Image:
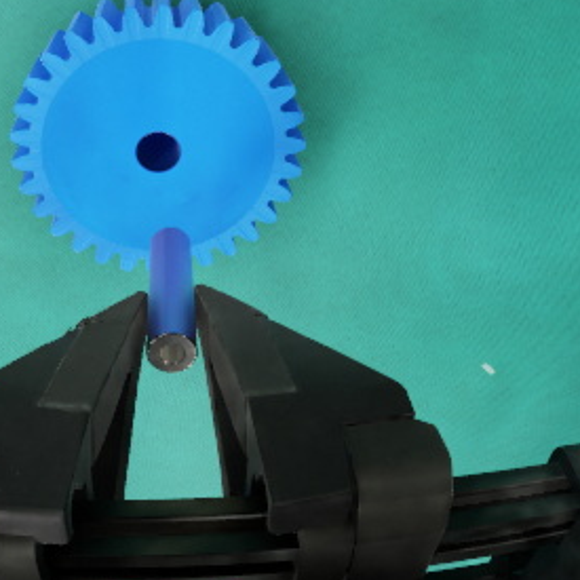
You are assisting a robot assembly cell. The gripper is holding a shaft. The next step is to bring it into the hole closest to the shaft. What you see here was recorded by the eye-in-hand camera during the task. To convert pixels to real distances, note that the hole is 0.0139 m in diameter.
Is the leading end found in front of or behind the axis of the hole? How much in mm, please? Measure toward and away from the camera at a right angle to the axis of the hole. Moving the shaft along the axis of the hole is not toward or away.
behind, 18.2 mm
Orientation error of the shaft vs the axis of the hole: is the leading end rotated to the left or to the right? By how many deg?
right, 1°
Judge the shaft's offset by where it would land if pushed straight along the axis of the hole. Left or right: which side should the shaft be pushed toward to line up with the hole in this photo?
left
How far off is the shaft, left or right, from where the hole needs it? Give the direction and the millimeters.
2.4 mm right
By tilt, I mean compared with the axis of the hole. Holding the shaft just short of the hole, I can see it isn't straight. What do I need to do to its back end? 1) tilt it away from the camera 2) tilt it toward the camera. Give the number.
1
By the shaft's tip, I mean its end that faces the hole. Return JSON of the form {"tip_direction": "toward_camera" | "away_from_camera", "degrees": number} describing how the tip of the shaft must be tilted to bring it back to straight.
{"tip_direction": "toward_camera", "degrees": 4}
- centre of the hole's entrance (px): (158, 152)
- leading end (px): (170, 244)
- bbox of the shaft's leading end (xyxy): [150, 226, 190, 261]
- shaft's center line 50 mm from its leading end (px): (171, 345)
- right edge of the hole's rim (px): (179, 151)
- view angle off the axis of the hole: 24°
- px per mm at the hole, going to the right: 3.1
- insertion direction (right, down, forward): [0.01, -0.62, 0.79]
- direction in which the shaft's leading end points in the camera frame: [0.03, -0.56, 0.83]
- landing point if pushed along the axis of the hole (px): (168, 200)
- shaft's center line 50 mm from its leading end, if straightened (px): (176, 356)
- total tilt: 4°
